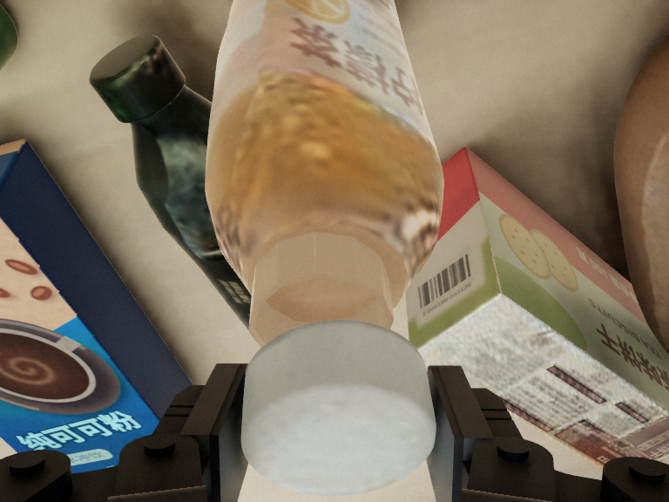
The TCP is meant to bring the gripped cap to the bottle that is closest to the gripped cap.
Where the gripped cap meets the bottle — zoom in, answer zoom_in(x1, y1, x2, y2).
zoom_in(210, 182, 530, 502)
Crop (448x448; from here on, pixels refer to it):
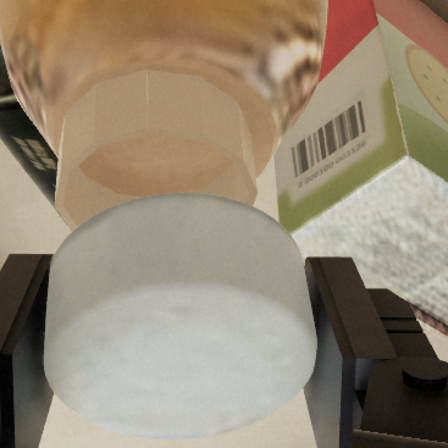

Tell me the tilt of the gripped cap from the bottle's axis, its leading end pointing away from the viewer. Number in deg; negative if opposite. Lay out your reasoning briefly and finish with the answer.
If it were straight, the gripped cap would be seen about 53° from end-on
It's seen about 52° from end-on
Its rear end leans 53 - 52 = 1° toward the viewer, so its leading end points away from the viewer
Answer: 1

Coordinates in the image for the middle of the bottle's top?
x=155, y=200

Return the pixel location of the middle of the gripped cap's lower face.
x=175, y=276

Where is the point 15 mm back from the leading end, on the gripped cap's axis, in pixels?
x=180, y=360

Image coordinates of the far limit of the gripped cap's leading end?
x=176, y=349

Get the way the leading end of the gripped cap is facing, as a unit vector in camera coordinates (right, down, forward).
[-0.05, -0.66, 0.75]

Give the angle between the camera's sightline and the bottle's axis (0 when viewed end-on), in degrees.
49°

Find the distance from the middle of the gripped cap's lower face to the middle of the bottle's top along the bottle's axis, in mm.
15.3 mm

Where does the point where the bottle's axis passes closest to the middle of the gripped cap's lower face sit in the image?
x=156, y=276

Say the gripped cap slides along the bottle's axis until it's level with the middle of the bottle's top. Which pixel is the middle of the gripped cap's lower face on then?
x=174, y=200

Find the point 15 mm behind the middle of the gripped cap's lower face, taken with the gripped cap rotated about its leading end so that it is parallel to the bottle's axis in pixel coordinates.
x=177, y=362
